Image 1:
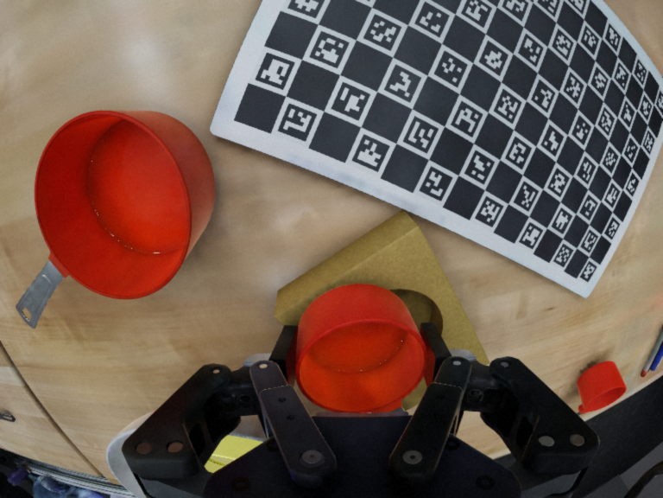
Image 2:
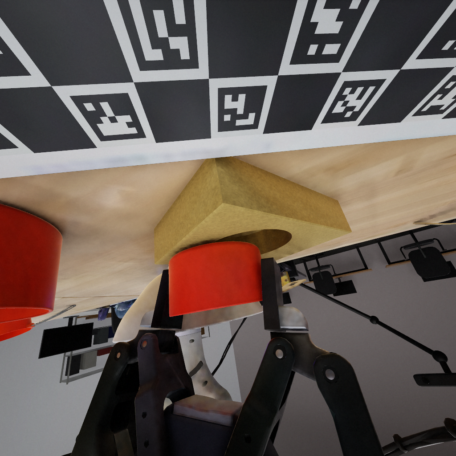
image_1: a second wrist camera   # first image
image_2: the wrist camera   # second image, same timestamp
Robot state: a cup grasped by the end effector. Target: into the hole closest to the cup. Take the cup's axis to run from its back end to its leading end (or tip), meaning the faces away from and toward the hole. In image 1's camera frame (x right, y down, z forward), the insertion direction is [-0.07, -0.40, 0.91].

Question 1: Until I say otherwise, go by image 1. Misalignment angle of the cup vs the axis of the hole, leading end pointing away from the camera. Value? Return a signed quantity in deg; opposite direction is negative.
0
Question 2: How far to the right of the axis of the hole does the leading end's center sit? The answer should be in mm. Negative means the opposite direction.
-18.2
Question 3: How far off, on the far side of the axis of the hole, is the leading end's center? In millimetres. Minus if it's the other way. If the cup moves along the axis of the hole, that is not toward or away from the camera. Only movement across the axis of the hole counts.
-13.8
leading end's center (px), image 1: [354, 330]
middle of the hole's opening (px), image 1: [390, 337]
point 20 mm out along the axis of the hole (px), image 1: [398, 360]
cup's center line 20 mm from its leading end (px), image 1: [359, 354]
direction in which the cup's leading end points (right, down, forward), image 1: [-0.07, -0.40, 0.91]
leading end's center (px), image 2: [214, 255]
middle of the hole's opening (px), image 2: [246, 247]
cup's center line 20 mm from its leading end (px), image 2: [218, 285]
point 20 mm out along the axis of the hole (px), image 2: [252, 276]
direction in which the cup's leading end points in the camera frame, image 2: [-0.16, -0.91, 0.38]
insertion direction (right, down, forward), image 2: [-0.16, -0.91, 0.38]
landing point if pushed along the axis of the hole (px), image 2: [214, 252]
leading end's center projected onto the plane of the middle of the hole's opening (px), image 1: [354, 328]
